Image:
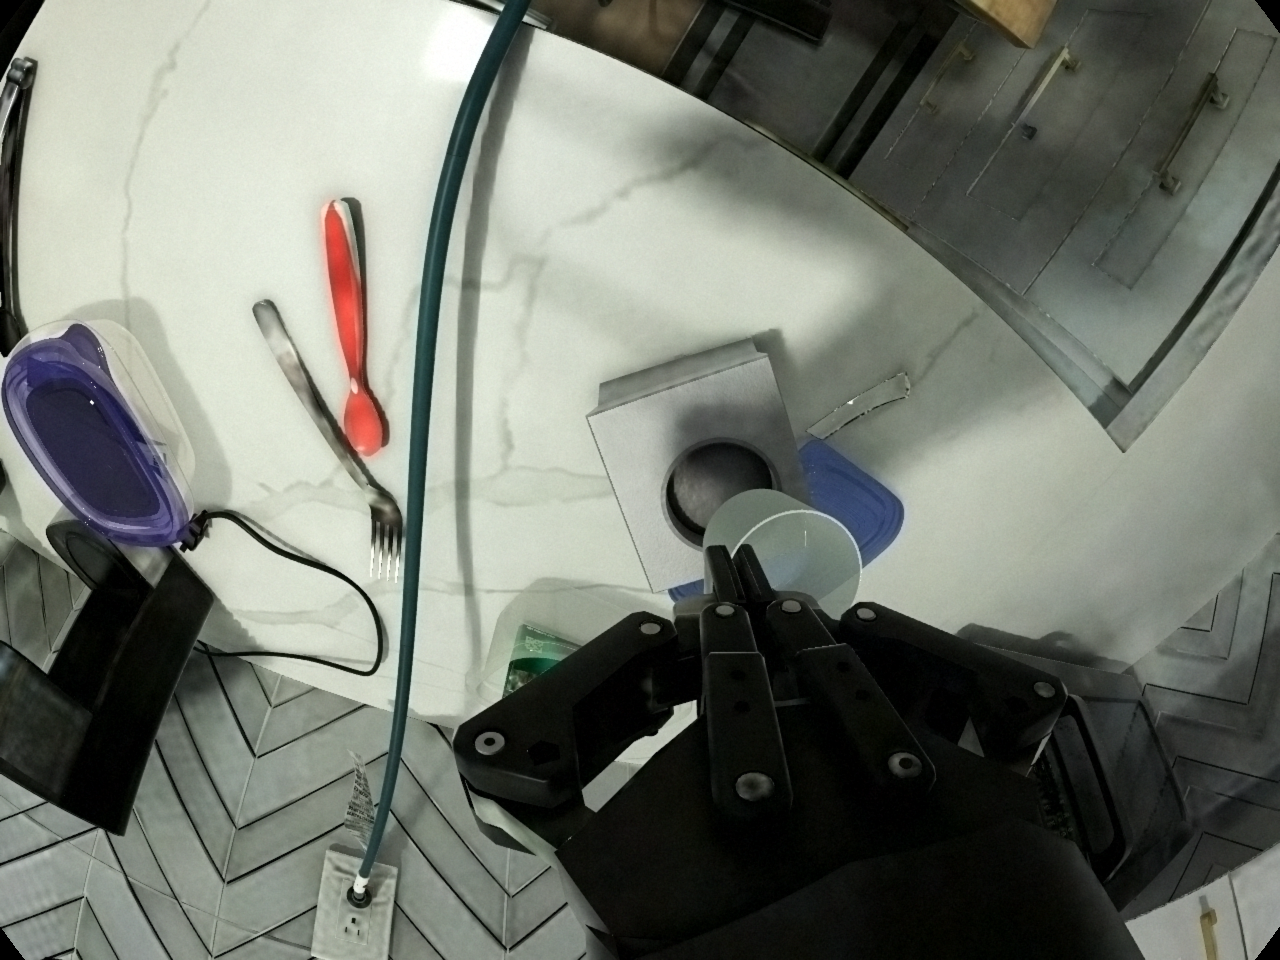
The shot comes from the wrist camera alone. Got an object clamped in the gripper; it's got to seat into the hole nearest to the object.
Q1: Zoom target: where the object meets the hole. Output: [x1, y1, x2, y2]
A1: [640, 410, 930, 700]
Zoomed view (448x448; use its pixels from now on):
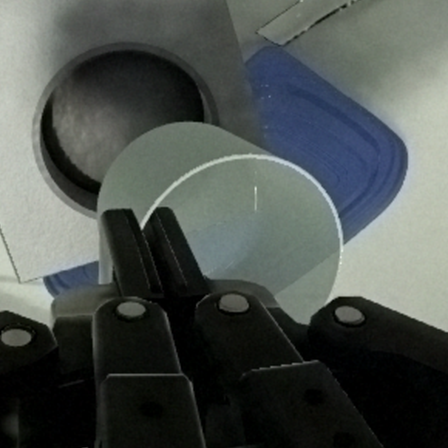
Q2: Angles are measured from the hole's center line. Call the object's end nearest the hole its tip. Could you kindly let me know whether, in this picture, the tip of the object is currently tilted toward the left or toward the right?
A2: The tip is tilted toward the left.
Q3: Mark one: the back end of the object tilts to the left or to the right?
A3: right
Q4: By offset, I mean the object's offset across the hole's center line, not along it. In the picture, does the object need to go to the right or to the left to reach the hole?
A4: It needs to go to the left.
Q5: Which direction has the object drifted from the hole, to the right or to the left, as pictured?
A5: It has drifted to the right.
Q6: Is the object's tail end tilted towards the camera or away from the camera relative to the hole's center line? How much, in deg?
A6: 3 degrees towards
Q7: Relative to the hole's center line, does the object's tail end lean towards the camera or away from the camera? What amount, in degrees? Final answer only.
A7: 3 degrees towards
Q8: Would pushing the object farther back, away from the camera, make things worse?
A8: Yes
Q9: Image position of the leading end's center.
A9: (181, 206)
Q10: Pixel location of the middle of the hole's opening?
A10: (126, 135)
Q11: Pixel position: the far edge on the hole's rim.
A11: (150, 213)
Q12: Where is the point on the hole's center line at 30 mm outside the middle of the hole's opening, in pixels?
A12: (135, 172)
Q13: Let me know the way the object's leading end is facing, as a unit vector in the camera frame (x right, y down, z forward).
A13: [-0.05, -0.15, 0.99]
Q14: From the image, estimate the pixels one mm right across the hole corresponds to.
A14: 3.7
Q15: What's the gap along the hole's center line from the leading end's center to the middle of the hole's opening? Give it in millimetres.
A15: 14.1 mm
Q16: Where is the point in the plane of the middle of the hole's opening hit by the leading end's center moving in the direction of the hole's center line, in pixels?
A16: (174, 187)
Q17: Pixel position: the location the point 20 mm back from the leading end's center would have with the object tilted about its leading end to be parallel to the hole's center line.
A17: (191, 237)
